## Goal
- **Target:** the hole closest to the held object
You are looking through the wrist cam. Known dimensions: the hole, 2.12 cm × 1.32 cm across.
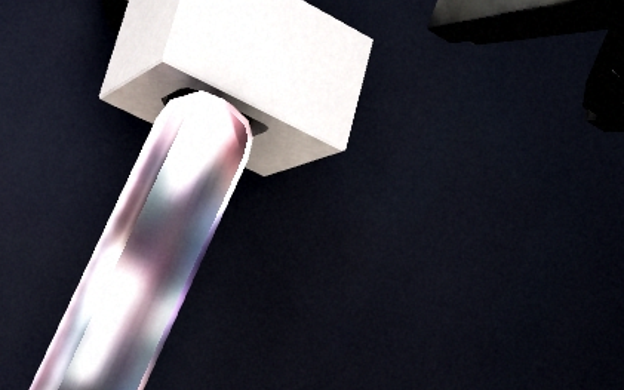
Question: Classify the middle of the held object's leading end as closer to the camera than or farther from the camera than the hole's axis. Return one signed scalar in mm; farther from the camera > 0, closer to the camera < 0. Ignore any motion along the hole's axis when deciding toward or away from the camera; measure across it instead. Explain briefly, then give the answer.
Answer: Leading end at (219, 103), hole at (213, 115)
Gap along the axis ≈ 3.1 mm
Pushed straight in, it lands at (223, 88)
Its miss has a component of 27.9 px closer to the camera
Scale that way ≈ 2.09 px/mm
Offset = 27.9 / 2.09 = 13.3 mm
Final answer: -13.3
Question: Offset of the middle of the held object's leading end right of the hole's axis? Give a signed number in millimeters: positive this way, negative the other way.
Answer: 0.3
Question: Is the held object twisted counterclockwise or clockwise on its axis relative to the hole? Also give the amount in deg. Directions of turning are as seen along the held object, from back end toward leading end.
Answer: 1° clockwise
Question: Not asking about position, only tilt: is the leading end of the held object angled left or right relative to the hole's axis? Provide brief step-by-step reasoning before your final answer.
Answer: Leading end at (219, 103)
50 mm back along its center line: (109, 340)
If it were straight, that would be at (148, 351)
The difference has a component of 41.0 px left
At about 5.49 px/mm, that's 41.0 / 5.49 = 7.5 mm
Its back end leans asin(7.5 / 50) = 9° that way, so its leading end points right
Final answer: Right
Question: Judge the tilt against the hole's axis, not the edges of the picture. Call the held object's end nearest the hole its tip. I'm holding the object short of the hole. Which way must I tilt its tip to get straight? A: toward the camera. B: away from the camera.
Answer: B
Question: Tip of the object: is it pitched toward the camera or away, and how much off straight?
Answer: Toward, 4°
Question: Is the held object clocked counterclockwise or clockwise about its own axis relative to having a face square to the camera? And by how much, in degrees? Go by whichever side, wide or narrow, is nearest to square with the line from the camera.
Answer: 23° clockwise
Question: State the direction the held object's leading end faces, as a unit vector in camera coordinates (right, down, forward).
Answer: [0.42, -0.90, 0.14]
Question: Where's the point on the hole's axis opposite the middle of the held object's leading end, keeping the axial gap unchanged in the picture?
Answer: (209, 128)
